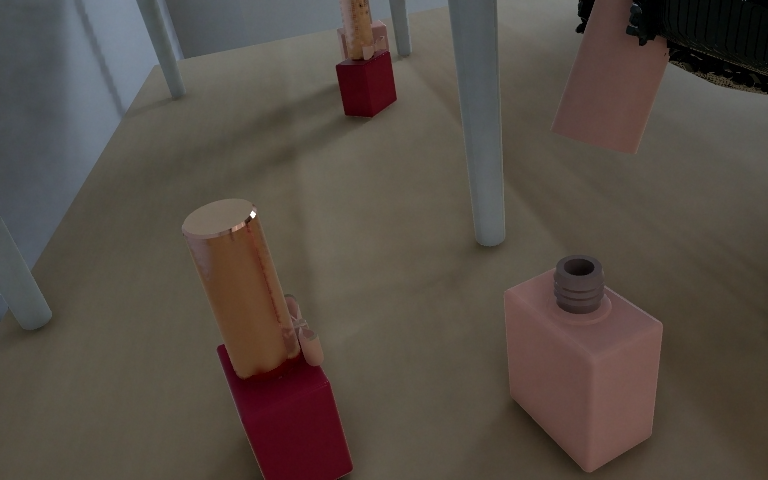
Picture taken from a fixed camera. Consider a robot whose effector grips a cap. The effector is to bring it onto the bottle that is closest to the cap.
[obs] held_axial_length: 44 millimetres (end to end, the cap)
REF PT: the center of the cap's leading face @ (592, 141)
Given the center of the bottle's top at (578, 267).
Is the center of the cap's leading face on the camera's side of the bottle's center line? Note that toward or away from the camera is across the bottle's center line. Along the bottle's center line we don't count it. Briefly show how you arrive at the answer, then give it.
Lower end at (592, 141), bottle at (578, 267)
Gap along the axis ≈ 30.5 mm
Pushed straight on, it lands at (589, 265)
Its miss has a component of 2.2 px away from the camera
Scale that way ≈ 2.54 px/mm
Offset = 2.2 / 2.54 = 0.9 mm
Answer: no
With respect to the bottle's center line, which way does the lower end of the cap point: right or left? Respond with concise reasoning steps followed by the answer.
Lower end at (592, 141)
20 mm back along its center line: (627, 40)
If it were straight, that would be at (594, 41)
The difference has a component of 34.1 px right
At about 5.68 px/mm, that's 34.1 / 5.68 = 6.0 mm
Its rear end leans asin(6.0 / 20) = 17° that way, so its lower end points left
Answer: left
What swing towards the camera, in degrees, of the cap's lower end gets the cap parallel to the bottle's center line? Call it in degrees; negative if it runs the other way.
-20
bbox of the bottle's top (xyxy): [555, 254, 602, 280]
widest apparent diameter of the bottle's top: 47 px
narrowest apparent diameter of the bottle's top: 26 px
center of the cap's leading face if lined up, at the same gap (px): (580, 143)
